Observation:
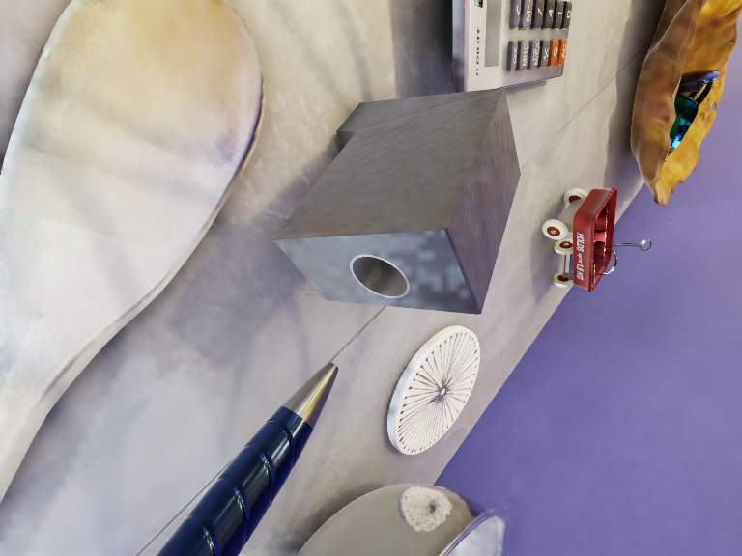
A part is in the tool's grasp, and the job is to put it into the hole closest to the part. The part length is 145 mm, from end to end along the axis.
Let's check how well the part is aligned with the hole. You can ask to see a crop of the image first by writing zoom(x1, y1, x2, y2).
zoom(120, 150, 490, 520)
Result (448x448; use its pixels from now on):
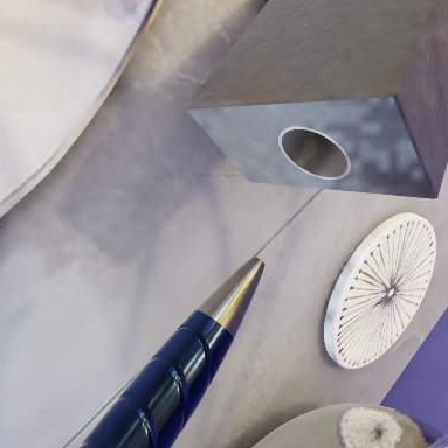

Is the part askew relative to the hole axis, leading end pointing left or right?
right

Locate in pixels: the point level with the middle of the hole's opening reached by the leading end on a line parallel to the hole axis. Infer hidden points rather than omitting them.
[311, 157]

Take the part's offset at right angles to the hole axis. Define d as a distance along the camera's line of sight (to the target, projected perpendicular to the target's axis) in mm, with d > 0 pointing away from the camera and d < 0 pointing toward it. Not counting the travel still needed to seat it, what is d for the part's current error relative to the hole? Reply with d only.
1.6

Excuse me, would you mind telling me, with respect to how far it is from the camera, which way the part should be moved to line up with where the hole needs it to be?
Nearer the camera

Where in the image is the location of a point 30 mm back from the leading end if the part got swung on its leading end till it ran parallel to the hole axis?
[171, 433]

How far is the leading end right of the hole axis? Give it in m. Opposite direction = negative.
-0.0001

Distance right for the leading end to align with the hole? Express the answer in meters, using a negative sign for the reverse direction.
0.0001

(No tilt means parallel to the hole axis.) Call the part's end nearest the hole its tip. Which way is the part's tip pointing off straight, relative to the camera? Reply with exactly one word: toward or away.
away

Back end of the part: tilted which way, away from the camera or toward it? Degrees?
Toward the camera, 6°

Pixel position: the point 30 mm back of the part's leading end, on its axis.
[146, 419]

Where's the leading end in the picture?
[258, 261]

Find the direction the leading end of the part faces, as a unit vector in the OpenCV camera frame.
[0.50, -0.64, 0.59]

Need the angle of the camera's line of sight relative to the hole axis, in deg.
59°

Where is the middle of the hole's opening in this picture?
[313, 154]

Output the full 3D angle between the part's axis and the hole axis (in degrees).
10°

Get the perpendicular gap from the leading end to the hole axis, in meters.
0.0016 m
